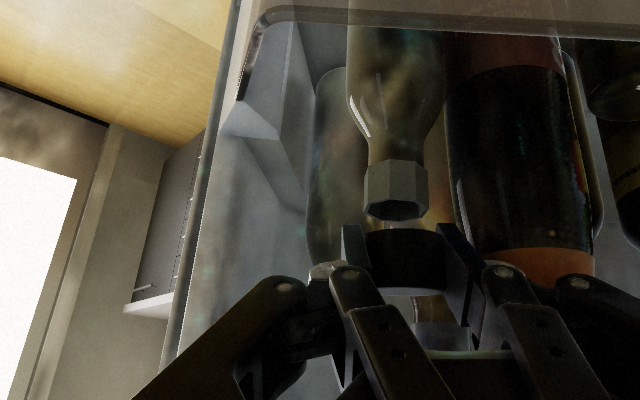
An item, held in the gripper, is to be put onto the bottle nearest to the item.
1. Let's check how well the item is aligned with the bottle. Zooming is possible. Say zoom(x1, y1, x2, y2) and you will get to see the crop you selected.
zoom(330, 170, 500, 340)
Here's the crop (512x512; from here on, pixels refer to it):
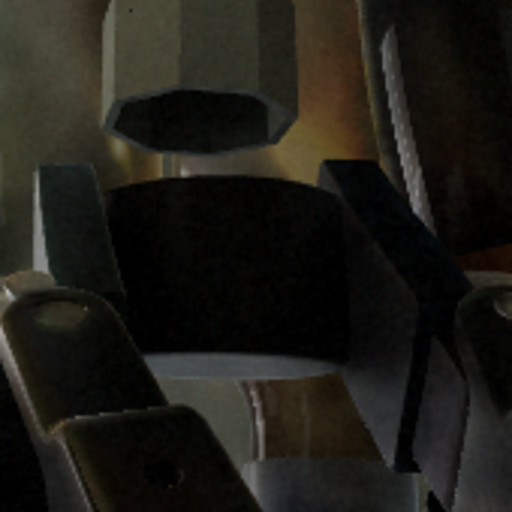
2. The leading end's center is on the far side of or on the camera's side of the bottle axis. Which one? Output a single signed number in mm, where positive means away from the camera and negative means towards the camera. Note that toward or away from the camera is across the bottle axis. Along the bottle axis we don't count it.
-4
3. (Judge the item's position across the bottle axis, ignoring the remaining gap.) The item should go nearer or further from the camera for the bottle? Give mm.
Further, 4 mm.
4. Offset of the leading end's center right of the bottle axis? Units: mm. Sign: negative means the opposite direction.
2
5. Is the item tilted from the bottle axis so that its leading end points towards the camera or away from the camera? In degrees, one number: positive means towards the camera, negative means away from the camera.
6
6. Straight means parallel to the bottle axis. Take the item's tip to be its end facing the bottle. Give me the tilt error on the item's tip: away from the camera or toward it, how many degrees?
Toward the camera, 6°
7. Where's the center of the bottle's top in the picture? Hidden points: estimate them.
(196, 124)
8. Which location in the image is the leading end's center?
(215, 203)
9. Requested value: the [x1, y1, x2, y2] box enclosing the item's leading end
[91, 173, 345, 229]
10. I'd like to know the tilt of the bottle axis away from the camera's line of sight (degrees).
68 degrees
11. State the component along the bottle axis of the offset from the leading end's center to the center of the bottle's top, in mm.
12 mm
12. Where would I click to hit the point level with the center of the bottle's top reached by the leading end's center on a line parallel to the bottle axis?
(214, 111)
